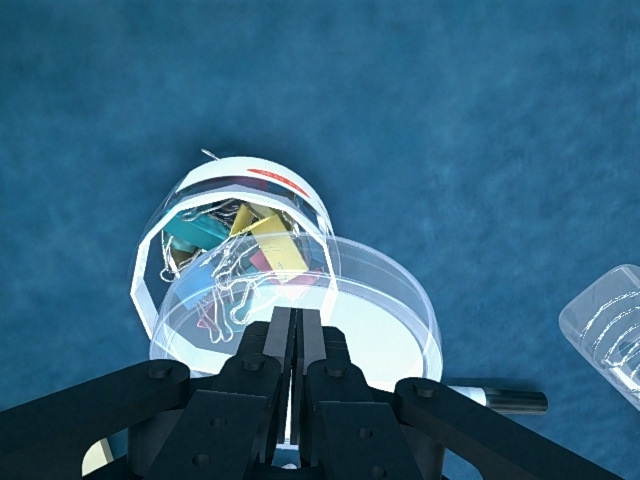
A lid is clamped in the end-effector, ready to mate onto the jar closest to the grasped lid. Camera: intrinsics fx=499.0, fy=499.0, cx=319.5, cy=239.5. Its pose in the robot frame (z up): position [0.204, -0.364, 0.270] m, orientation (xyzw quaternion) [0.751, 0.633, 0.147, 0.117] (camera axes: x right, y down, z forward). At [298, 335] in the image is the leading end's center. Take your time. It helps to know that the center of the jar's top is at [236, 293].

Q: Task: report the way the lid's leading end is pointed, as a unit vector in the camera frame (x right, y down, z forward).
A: [0.02, -0.64, 0.77]
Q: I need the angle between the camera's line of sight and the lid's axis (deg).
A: 50 degrees
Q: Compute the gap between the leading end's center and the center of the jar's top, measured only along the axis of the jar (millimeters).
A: 42.5 mm
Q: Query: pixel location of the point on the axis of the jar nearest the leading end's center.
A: [226, 345]
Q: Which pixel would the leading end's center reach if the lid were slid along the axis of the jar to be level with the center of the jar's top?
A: [295, 285]
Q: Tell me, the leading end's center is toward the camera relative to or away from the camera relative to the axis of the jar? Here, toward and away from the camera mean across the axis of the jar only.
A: Toward
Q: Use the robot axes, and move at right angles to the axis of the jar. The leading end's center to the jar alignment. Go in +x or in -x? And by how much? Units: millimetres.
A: -x, 1.2 mm
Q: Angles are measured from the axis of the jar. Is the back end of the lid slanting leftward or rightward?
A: It slants leftward.
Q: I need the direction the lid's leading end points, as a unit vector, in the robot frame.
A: [-0.29, 0.14, -0.95]
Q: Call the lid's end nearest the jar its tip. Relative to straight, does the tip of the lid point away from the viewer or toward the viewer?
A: toward
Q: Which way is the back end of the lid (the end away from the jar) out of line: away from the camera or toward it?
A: Away from the camera
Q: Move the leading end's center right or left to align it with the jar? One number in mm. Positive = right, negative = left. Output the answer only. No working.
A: -26.7
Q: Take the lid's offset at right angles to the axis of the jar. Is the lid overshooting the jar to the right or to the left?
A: right
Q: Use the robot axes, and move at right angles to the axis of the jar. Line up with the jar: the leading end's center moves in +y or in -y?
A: -y
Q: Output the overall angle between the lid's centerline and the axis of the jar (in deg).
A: 19 degrees
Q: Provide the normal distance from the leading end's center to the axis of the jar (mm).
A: 27.3 mm
